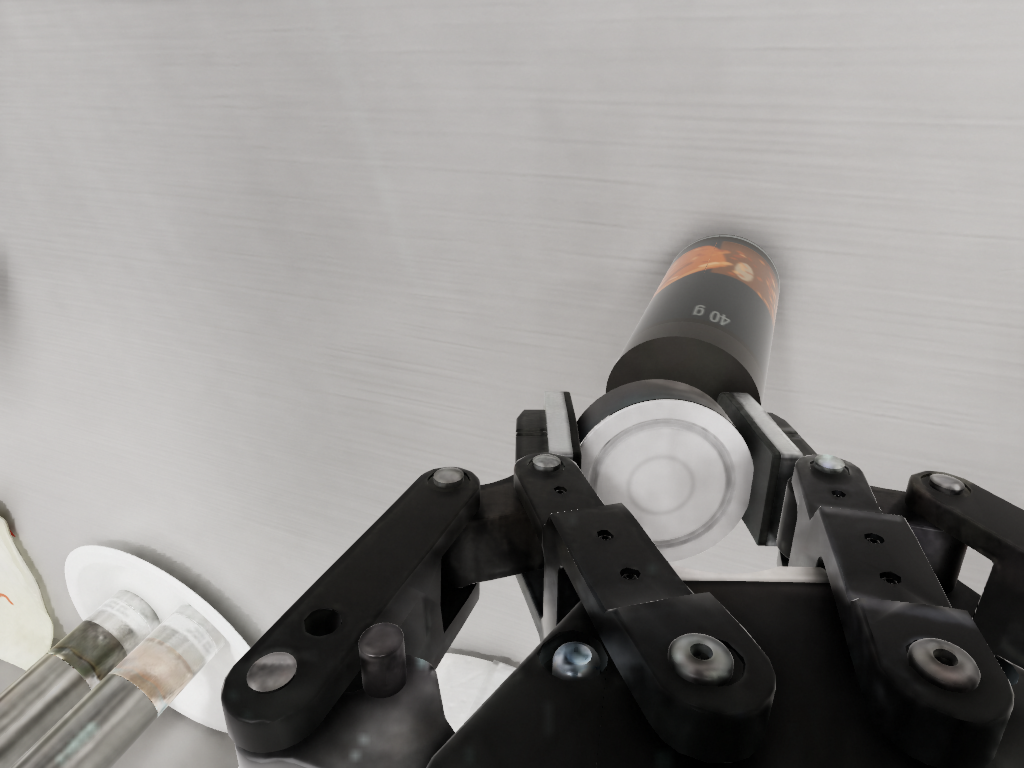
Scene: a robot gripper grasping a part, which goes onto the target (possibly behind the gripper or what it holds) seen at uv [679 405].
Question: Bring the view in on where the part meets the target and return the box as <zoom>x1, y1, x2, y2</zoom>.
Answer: <zoom>520, 280, 820, 580</zoom>
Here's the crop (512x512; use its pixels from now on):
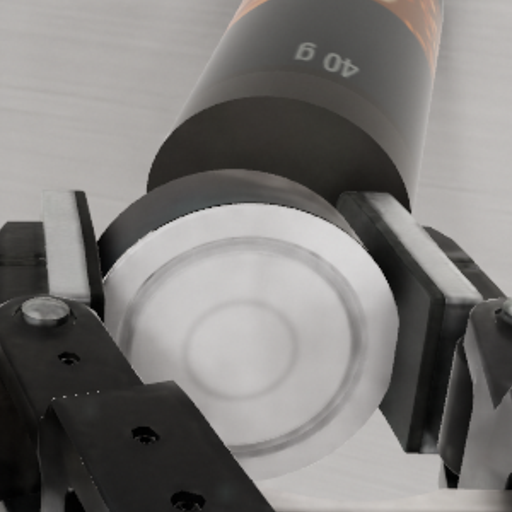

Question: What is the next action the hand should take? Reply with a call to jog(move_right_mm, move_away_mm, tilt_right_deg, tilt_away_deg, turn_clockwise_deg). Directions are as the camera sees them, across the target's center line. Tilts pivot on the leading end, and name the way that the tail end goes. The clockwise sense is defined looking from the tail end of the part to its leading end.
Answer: jog(2.3, -1.5, -19, 15, 0)

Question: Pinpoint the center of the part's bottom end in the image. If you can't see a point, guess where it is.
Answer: (222,305)

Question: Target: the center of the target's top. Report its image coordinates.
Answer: (272,214)

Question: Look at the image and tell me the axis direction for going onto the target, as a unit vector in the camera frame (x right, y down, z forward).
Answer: [0.38, -0.48, 0.79]

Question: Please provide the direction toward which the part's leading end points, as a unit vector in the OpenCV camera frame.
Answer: [0.02, -0.35, 0.94]

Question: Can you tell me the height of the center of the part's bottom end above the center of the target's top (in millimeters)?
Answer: 24.1 mm

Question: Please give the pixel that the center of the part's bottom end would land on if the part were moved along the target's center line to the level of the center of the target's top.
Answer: (255,217)
